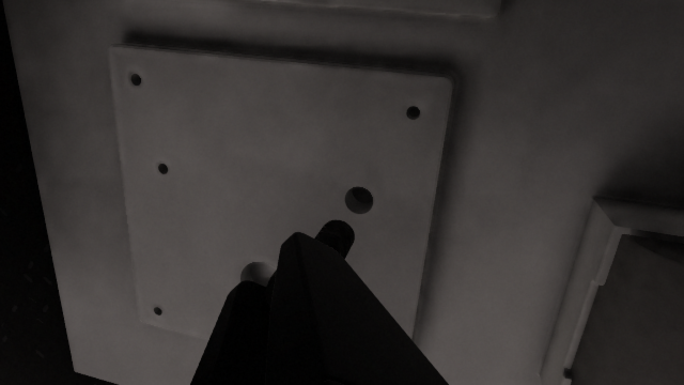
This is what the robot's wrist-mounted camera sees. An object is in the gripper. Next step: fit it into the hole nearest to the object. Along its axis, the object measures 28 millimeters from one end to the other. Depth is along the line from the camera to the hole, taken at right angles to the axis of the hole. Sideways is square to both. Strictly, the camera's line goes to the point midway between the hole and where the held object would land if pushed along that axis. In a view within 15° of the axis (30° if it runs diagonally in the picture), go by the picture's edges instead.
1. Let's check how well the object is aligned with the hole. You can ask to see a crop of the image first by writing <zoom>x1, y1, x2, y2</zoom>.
<zoom>300, 130, 440, 270</zoom>
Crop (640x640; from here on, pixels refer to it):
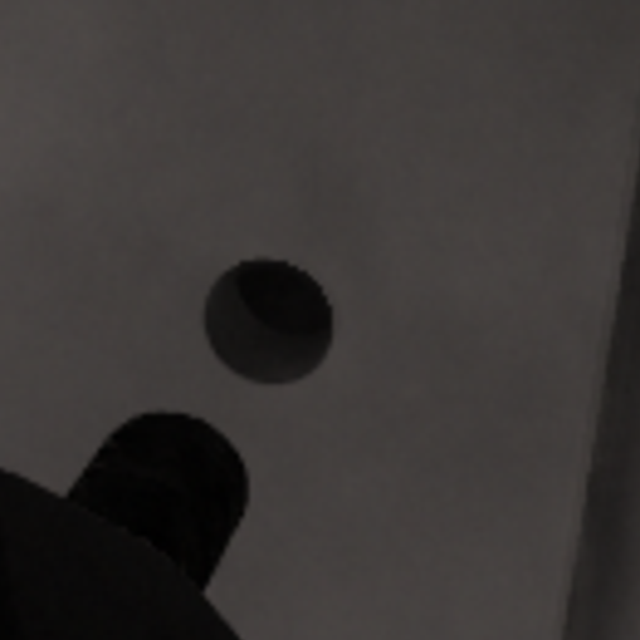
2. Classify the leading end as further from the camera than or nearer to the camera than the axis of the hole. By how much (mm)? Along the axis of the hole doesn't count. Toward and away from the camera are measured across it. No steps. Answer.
nearer, 4.4 mm
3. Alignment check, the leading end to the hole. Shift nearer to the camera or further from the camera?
further
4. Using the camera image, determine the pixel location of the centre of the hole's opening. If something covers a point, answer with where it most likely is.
(268, 322)
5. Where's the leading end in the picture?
(173, 479)
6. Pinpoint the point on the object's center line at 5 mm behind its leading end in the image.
(148, 521)
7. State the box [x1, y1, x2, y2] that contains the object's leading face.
[99, 406, 249, 550]
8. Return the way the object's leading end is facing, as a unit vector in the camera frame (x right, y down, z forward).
[0.25, -0.33, 0.91]
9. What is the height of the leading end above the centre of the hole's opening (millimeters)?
32.9 mm
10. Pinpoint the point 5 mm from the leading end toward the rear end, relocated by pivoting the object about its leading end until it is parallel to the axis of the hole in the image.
(147, 522)
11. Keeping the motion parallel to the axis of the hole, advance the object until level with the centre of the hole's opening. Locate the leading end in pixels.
(300, 271)
